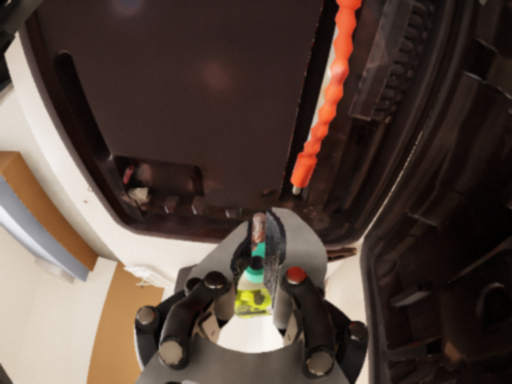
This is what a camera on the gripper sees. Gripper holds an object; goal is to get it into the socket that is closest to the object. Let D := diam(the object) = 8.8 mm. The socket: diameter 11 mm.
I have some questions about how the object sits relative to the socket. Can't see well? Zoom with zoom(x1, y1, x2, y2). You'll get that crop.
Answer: zoom(220, 200, 320, 300)
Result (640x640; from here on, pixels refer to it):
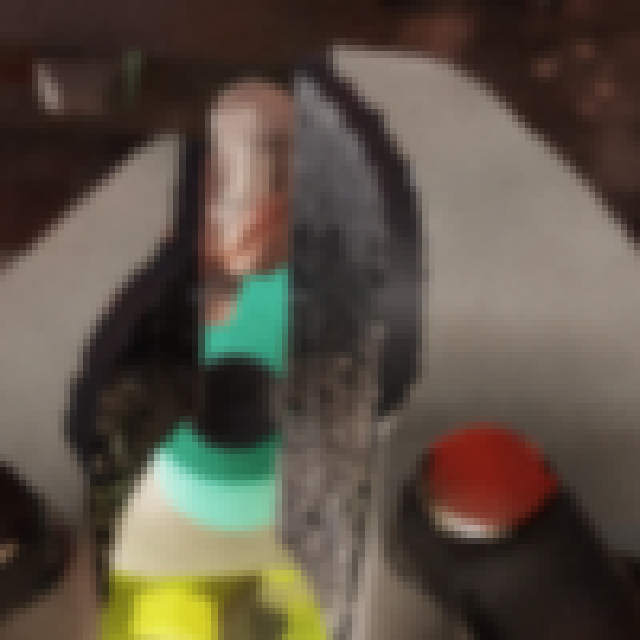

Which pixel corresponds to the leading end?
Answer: (252, 245)

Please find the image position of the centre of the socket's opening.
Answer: (234, 401)

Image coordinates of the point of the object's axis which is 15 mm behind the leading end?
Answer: (254, 145)

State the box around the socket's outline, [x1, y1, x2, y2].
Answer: [185, 358, 282, 445]

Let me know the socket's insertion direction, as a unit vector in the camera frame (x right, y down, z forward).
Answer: [0.01, 0.67, 0.74]

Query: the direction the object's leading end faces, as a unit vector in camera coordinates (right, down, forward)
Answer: [0.00, 0.75, 0.66]

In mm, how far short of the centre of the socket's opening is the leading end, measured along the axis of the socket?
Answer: 33.6 mm

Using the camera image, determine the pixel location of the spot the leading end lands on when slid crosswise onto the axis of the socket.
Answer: (231, 260)

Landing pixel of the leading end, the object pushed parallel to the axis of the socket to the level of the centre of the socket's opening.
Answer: (251, 389)

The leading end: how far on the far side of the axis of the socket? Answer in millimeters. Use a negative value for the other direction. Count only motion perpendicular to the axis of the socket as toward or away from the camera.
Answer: 1.6

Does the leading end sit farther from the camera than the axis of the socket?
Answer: Yes

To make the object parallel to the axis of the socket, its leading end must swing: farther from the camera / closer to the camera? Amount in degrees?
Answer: 6° farther

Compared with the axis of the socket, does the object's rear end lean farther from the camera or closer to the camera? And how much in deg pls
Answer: 6° farther

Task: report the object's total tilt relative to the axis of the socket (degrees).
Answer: 6
